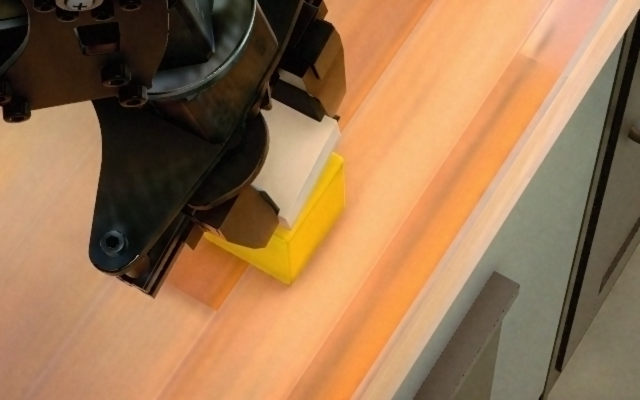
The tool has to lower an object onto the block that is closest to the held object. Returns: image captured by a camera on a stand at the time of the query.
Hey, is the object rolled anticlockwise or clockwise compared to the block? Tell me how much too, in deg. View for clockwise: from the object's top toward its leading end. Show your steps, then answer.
Across its leading end, its midline runs from (242,207) to (292,112)
Matched to the block, that would run from (239,206) to (296,114)
So it's rolled about 4° anticlockwise
So: 4° anticlockwise

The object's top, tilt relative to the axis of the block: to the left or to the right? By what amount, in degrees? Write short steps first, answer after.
Leading end at (267,159)
10 mm back along its center line: (263,150)
If it were straight, that would be at (265,141)
The difference has a component of 3.3 px to the left
At about 3.88 px/mm, that's 3.3 / 3.88 = 0.9 mm
Its top leans asin(0.9 / 10) = 5° that way, so its leading end points to the right
So: 5° left

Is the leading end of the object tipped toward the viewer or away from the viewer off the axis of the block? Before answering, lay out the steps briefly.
If it were straight, the object would be seen about 28° from end-on
It's seen about 16° from end-on
Its top leans 28 - 16 = 12° toward the viewer, so its leading end points away from the viewer
So: Away
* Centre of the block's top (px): (269,173)
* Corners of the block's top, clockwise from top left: (253,107), (346,157), (287,242), (192,190)
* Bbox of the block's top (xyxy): [192, 107, 346, 242]
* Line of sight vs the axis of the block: 28°
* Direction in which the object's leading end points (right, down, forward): [0.08, 0.23, 0.97]
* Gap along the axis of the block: 8.6 mm
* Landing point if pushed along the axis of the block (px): (269,175)
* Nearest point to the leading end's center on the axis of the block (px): (268,158)
